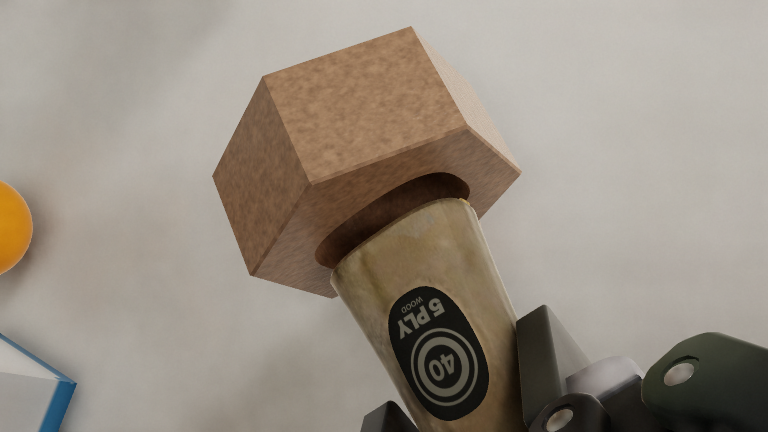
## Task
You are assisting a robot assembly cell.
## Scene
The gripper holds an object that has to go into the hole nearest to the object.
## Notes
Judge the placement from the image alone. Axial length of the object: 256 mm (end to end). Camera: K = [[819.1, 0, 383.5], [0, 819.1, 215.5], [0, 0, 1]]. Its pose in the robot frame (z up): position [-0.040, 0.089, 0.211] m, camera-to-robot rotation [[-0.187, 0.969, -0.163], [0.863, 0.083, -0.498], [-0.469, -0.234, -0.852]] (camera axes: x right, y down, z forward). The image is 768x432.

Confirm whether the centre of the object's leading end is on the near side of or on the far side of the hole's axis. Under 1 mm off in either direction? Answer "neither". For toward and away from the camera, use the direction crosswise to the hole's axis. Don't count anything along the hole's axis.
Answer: far side

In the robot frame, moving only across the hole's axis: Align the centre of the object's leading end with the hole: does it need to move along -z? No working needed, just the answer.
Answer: no

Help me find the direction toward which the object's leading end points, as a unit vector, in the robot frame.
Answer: [-0.79, -0.62, 0.03]

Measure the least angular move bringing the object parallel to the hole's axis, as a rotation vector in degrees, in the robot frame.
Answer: [1, -1, 0]

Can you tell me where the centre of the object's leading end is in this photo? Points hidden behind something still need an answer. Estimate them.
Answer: (399, 240)

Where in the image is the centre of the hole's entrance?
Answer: (391, 223)

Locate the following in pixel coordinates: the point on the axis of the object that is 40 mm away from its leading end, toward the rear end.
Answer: (482, 411)

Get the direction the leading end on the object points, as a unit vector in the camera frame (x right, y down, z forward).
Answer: [-0.40, -0.82, 0.41]

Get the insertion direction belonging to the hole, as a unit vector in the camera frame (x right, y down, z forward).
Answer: [-0.39, -0.81, 0.44]

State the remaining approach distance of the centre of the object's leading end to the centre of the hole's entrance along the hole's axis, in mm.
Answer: 3 mm

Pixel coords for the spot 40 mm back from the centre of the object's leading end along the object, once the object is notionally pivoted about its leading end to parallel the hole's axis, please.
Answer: (481, 410)

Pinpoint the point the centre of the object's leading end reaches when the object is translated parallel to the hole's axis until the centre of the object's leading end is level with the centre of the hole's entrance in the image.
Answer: (393, 229)

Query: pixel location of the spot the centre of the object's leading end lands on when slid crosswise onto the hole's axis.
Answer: (396, 235)
